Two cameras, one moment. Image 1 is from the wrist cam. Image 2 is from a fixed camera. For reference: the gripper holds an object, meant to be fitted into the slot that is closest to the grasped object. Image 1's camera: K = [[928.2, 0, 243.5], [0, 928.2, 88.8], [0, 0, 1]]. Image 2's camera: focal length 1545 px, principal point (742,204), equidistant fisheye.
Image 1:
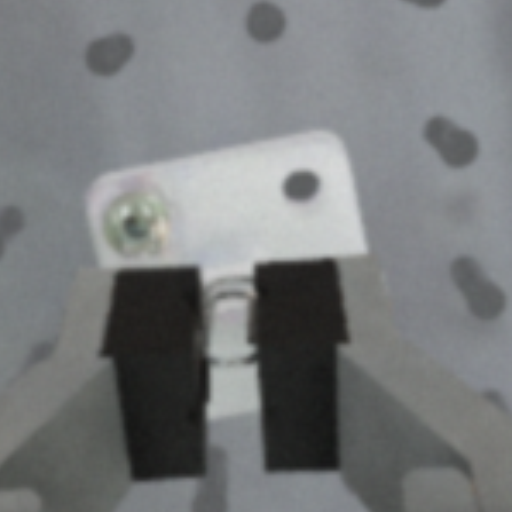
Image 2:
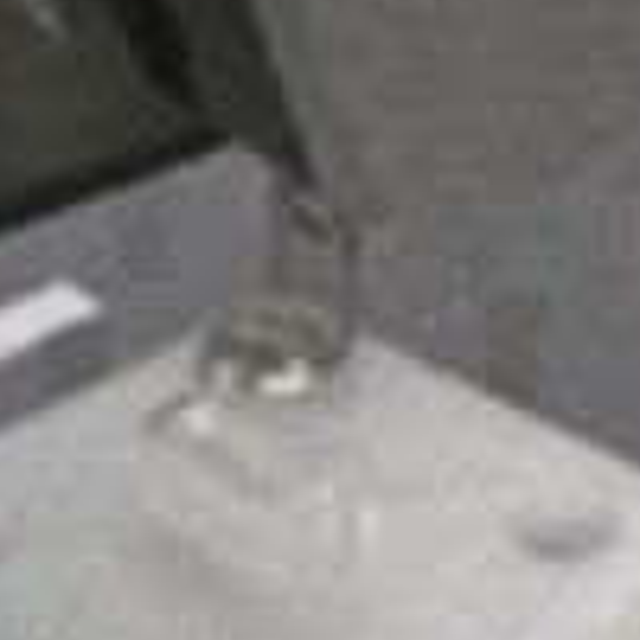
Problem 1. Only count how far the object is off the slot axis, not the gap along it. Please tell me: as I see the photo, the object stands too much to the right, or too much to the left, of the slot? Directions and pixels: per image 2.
Too much to the right
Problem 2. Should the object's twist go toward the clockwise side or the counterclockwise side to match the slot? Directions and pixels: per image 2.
counterclockwise
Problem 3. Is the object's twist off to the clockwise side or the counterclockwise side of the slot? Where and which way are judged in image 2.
clockwise
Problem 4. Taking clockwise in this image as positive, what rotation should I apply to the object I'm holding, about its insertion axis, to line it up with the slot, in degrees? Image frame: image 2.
-9°
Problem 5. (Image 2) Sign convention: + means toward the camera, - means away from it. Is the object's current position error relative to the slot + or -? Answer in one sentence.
The error is -.
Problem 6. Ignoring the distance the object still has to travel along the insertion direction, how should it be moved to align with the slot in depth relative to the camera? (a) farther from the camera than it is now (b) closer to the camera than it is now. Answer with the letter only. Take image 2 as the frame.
b
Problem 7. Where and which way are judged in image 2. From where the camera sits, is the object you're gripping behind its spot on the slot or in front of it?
Behind
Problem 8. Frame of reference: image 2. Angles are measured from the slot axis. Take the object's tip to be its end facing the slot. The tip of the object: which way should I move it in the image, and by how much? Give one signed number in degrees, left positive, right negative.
-4°
